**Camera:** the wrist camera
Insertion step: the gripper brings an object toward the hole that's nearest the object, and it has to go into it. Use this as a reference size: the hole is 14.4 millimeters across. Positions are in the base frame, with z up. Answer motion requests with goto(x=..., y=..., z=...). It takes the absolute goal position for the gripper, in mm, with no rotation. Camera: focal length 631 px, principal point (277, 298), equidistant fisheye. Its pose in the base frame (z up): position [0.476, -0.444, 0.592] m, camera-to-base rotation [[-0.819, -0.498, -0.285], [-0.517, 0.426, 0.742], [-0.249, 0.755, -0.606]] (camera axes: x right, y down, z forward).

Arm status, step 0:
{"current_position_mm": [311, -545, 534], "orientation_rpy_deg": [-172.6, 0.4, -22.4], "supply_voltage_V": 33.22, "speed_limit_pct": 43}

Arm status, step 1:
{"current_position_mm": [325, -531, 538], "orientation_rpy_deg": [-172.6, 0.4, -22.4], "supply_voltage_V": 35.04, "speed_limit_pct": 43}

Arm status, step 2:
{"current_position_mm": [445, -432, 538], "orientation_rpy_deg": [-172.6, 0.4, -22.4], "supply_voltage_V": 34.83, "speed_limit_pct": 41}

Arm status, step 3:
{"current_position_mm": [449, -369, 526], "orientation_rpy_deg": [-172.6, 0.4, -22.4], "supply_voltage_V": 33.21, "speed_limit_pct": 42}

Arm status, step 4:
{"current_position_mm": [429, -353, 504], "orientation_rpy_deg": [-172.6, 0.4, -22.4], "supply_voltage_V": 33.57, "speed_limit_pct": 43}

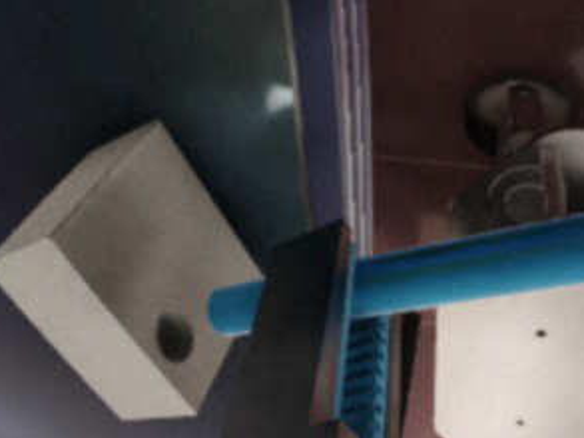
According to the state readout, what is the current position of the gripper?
[429, -353, 504]

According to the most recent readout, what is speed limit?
43%

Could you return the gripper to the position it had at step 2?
goto(x=445, y=-432, z=538)
